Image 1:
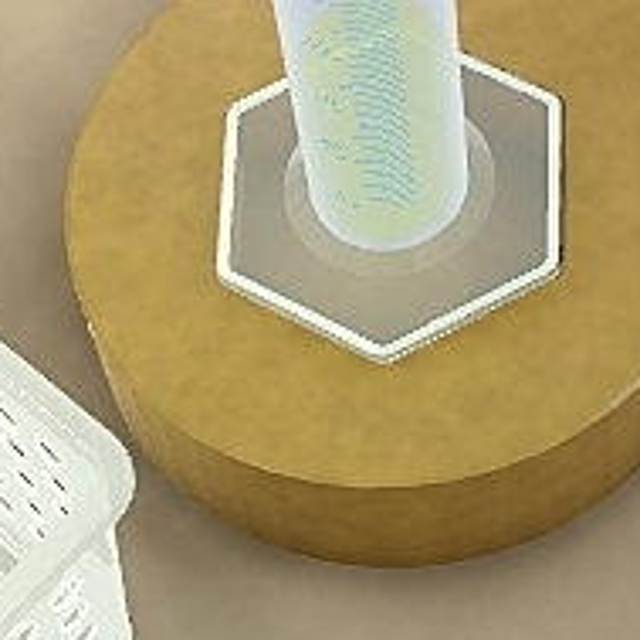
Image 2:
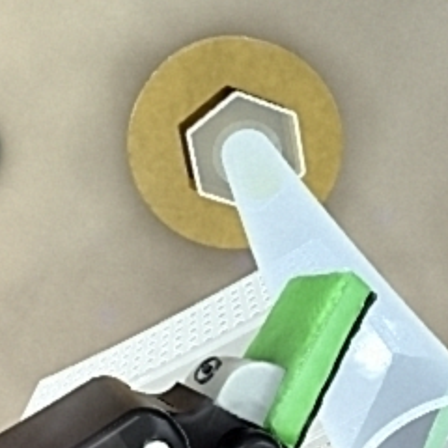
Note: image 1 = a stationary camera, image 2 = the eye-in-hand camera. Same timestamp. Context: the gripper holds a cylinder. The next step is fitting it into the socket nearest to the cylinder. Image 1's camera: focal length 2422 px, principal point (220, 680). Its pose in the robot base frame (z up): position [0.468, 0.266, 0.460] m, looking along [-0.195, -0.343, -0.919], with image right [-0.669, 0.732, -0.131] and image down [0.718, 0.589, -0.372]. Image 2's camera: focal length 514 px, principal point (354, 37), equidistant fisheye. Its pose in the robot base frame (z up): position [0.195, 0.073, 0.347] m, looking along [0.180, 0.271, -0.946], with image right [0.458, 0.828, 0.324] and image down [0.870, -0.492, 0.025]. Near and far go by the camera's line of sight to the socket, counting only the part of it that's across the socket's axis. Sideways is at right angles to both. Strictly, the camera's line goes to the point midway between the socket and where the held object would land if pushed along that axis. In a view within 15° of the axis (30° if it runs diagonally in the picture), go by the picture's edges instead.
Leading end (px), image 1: (390, 195)
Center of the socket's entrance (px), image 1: (392, 184)
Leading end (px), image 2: (246, 152)
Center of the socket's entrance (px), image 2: (237, 148)
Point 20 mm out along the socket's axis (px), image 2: (241, 156)
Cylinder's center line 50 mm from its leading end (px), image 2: (259, 176)
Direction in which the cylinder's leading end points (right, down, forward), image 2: [-0.33, -0.03, 0.94]
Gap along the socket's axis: 5 mm
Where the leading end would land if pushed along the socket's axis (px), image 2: (245, 150)
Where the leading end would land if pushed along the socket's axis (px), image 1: (391, 207)
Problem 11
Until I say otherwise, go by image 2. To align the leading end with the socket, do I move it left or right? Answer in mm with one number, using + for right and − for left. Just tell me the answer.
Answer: -4
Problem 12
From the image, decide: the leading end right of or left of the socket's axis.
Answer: Right
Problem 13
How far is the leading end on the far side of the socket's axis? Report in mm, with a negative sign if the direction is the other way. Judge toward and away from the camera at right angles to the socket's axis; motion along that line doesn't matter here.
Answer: 4
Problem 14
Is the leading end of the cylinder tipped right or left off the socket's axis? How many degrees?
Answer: 0 deg
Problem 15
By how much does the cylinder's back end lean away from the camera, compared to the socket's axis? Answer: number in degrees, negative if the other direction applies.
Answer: 1
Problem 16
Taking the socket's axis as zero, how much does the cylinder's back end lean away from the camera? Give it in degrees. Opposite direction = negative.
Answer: 1
